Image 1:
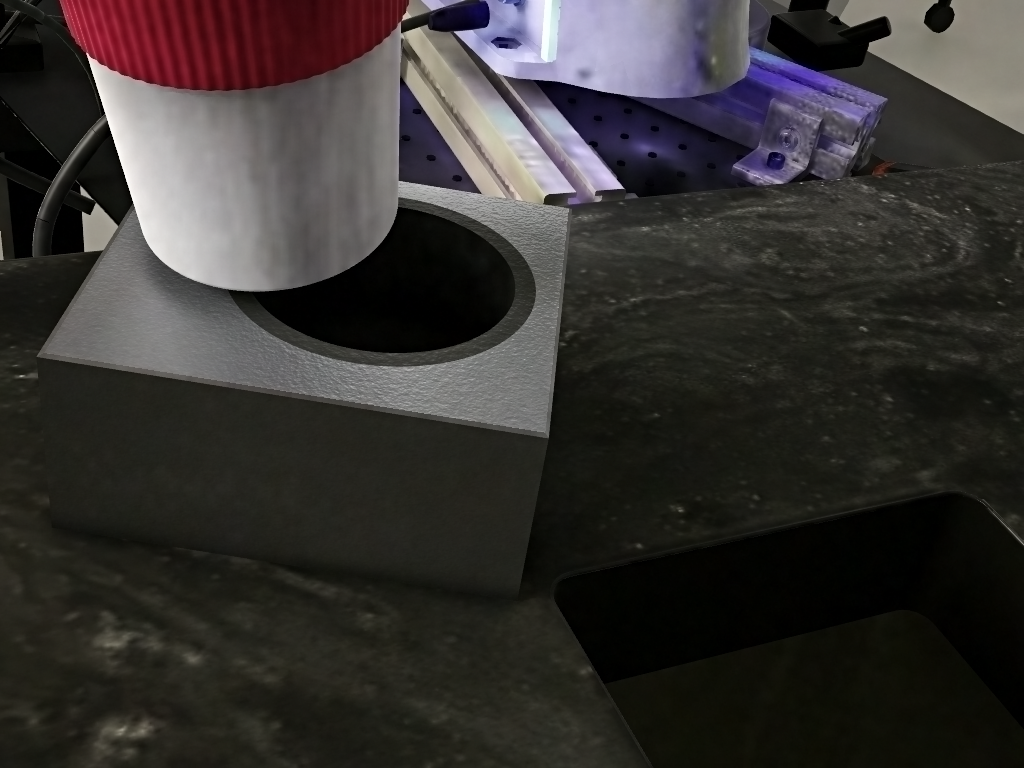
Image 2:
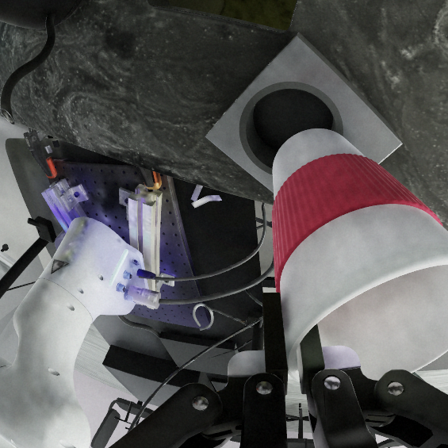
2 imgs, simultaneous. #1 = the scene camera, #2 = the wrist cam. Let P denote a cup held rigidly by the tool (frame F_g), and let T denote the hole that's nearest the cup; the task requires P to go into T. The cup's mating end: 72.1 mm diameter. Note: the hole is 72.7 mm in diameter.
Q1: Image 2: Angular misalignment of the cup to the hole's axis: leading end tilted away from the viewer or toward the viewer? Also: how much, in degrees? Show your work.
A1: Leading end at x=314, y=168
50 mm back along its center line: x=330, y=200
If it were straight, that would be at x=316, y=204
The difference has a component of 3.2 px toward the viewer
At about 1.25 px/mm, that's 3.2 / 1.25 = 2.6 mm
Its tail end leans asin(2.6 / 50) = 3° that way, so its leading end points away from the viewer
Final answer: Away, 3 degrees
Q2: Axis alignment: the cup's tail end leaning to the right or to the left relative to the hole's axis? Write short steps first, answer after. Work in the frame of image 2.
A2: Leading end at x=314, y=168
50 mm back along its center line: x=330, y=200
If it were straight, that would be at x=316, y=204
The difference has a component of 14.3 px to the right
At about 1.51 px/mm, that's 14.3 / 1.51 = 9.5 mm
Its tail end leans asin(9.5 / 50) = 11° that way, so its leading end points to the left
Final answer: Right
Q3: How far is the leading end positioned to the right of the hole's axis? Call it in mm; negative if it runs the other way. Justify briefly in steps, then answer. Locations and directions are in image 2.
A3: Leading end at x=314, y=168, hole at x=290, y=133
Gap along the axis ≈ 11.3 mm
Pushed straight in, it lands at x=314, y=161
Its miss has a component of 25.0 px to the right
Scale that way ≈ 1.23 px/mm
Offset = 25.0 / 1.23 = 20.3 mm
Final answer: 20.3
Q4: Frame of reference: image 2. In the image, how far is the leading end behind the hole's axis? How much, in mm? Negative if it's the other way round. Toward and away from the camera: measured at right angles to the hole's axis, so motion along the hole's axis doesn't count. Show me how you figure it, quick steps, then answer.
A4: Image 2: leading end at x=314, y=168, hole at x=290, y=133
Image 1: leading end at x=271, y=209, hole at x=382, y=273
Let g be the gap along the axis, d the offset away from image 2's camera, and s the offset to the right in image 2
s ≈ 20.4 mm
In image 2 it looks 25.1 mm out along the axis: 0.37 g + 0.92 d - 0.1 s = 25.1
In image 1 it looks 14.1 mm out along the axis: 0.84 g + 0.44 d - 0.31 s = 14.1
Solving: g = 11.2 mm, d = 25.0 mm
Final answer: 25.0
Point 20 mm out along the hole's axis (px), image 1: x=388, y=209
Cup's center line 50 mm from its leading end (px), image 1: x=247, y=46
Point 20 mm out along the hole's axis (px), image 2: x=289, y=143
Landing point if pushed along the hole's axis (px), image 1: x=270, y=245
